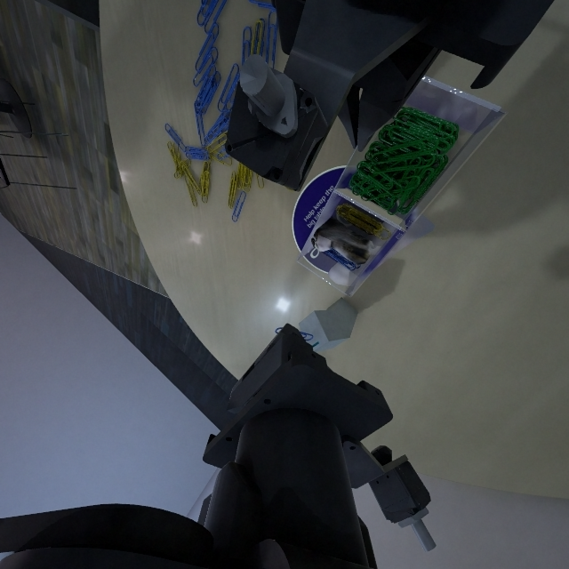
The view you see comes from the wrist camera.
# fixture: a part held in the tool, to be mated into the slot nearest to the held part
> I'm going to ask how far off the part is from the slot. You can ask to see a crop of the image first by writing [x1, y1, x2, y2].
[260, 290, 360, 390]
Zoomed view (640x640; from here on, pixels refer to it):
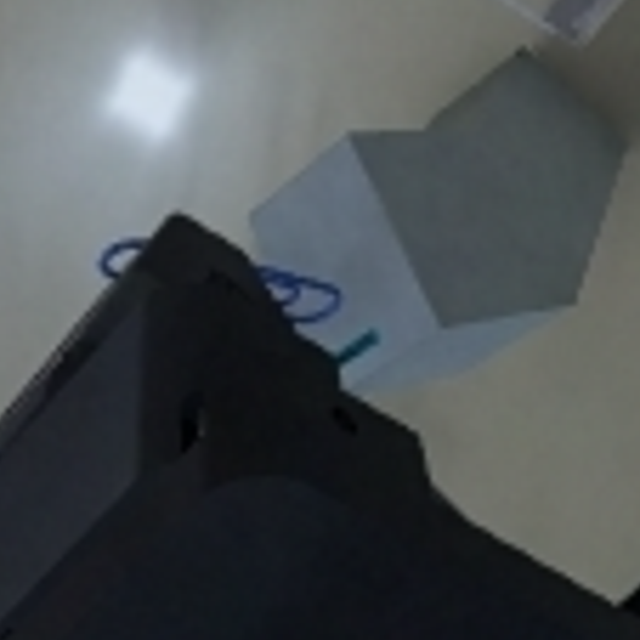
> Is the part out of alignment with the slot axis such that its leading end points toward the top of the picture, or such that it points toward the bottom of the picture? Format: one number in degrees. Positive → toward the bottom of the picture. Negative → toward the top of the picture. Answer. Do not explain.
16
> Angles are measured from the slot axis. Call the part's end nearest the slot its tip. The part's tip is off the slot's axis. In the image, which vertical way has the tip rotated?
Down
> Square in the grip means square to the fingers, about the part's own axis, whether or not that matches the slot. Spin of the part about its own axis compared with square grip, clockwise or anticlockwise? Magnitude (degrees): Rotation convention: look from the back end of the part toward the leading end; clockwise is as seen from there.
Can't tell exactly from this view: probably between 14° clockwise and 15° anticlockwise. I'd look again from closer, or from another side.
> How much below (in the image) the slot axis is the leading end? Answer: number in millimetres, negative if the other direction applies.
-6.9
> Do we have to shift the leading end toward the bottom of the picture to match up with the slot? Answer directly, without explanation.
Yes
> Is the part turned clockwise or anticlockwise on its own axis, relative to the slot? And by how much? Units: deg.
Unclear from this view: probably between 11° clockwise and 18° anticlockwise. I'd look again from closer, or from another side.
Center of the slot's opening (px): (355, 348)
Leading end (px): (334, 310)
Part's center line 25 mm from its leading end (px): (228, 282)
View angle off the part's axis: 45°
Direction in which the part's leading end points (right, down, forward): [0.77, 0.33, 0.55]
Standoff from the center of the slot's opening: 3.1 mm
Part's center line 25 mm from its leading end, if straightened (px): (229, 325)
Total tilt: 16°
